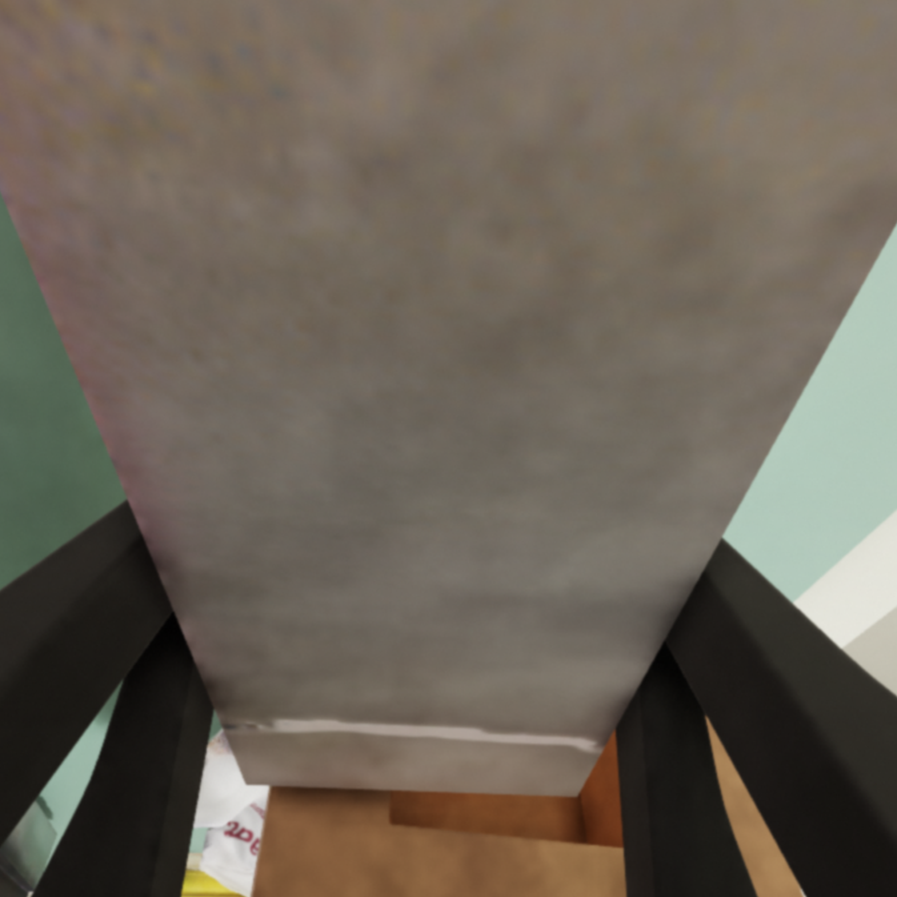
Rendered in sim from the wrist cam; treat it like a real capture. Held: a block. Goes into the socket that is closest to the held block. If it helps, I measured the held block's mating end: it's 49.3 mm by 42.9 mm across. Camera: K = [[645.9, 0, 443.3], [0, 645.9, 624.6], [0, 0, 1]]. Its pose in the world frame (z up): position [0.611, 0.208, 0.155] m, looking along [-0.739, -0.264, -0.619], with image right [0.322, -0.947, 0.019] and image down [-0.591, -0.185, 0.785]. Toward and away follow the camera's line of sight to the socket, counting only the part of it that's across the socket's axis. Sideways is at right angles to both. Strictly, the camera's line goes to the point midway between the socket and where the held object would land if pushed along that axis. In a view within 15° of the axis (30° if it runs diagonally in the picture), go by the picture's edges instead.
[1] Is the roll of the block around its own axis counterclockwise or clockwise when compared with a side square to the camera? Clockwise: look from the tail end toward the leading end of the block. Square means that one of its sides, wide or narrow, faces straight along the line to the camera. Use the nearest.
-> Clockwise

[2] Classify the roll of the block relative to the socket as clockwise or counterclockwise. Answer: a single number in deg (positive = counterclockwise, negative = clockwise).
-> -2

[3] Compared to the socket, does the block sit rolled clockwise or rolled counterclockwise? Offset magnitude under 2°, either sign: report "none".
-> none

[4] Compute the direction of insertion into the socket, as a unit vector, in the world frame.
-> [-1.00, -0.04, 0.00]

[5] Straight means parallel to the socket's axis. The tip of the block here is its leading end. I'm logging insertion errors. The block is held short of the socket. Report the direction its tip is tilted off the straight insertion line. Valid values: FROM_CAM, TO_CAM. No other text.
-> FROM_CAM

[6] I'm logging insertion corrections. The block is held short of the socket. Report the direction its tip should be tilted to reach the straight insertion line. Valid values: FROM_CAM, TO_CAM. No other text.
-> TO_CAM

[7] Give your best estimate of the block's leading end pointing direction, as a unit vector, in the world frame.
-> [-0.96, -0.29, -0.03]

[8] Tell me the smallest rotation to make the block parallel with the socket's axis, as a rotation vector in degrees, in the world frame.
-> [0, 1, -14]
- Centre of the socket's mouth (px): x=529, y=720
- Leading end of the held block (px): x=418, y=669
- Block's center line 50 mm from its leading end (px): x=420, y=408
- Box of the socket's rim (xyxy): [388, 604, 679, 853]
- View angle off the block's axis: 33°
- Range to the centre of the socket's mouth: 11.9 cm
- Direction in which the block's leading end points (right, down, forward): [-0.03, 0.60, 0.80]
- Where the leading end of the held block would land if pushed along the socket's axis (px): x=408, y=691
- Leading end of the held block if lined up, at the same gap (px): x=546, y=699
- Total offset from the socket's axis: 22.8 mm
